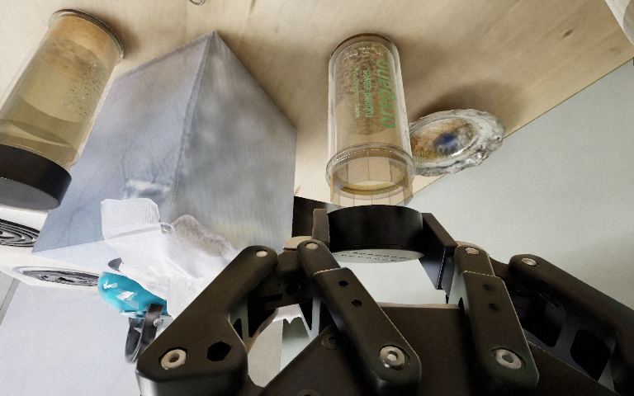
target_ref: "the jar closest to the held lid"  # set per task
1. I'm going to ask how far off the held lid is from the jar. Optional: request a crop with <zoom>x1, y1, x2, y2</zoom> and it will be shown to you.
<zoom>290, 150, 460, 320</zoom>
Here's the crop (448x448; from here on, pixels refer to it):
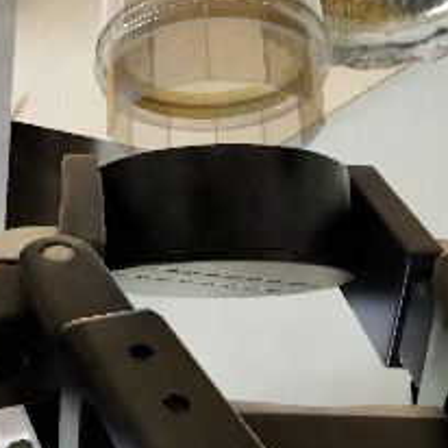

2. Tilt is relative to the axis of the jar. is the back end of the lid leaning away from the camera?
yes

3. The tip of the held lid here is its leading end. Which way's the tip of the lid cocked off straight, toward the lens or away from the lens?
Toward

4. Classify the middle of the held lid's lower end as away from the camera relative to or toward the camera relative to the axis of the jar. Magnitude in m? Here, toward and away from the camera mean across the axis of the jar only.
Toward, 0.0003 m
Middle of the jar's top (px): [213, 129]
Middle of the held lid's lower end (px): [214, 181]
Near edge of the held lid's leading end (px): [212, 143]
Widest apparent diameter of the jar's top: 219 px
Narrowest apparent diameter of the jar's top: 94 px
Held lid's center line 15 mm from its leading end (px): [218, 257]
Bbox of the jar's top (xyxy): [107, 77, 325, 172]
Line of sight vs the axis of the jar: 64°
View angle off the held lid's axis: 75°
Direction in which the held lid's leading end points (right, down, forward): [0.01, -0.95, 0.32]
